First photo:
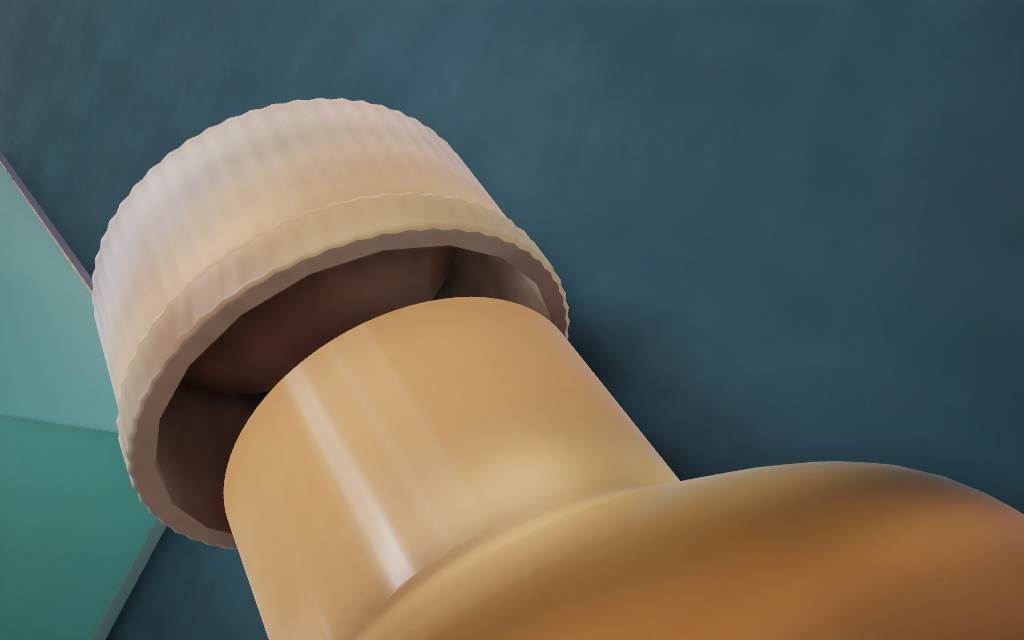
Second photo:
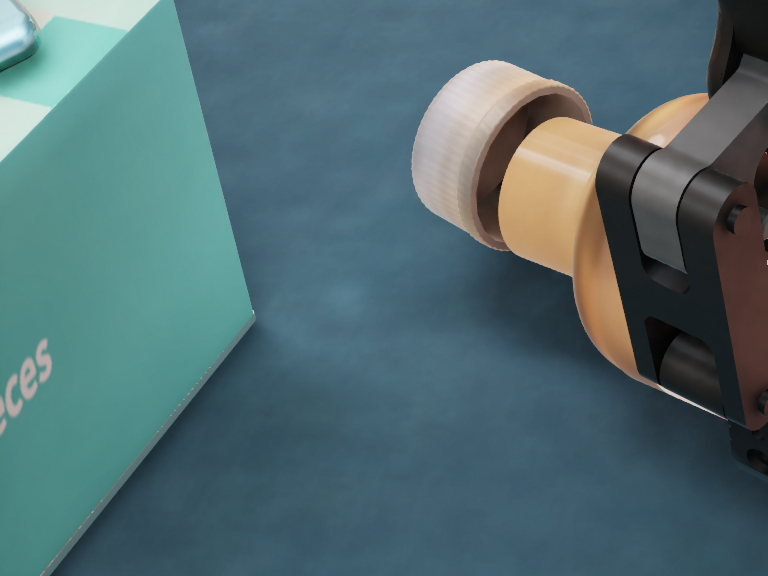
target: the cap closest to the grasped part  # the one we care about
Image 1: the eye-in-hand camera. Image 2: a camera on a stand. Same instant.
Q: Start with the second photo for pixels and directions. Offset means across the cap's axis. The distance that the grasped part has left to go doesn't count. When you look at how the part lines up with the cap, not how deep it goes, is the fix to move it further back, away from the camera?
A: No
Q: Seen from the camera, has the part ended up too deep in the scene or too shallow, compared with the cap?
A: Too deep
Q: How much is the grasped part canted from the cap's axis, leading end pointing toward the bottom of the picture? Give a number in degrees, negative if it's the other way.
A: +5.8
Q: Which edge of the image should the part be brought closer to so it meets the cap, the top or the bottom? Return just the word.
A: top
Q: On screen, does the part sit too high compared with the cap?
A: No
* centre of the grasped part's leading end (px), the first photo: (414, 449)
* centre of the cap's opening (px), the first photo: (369, 407)
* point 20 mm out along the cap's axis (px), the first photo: (463, 594)
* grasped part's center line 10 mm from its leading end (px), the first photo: (460, 532)
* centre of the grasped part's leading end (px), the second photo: (547, 188)
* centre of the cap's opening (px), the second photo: (532, 169)
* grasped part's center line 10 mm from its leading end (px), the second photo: (580, 200)
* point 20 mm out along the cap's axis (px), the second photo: (596, 201)
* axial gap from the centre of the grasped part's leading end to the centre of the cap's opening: 4.1 mm
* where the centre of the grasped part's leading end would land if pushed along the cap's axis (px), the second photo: (534, 181)
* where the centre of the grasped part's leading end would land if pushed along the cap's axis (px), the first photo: (396, 416)
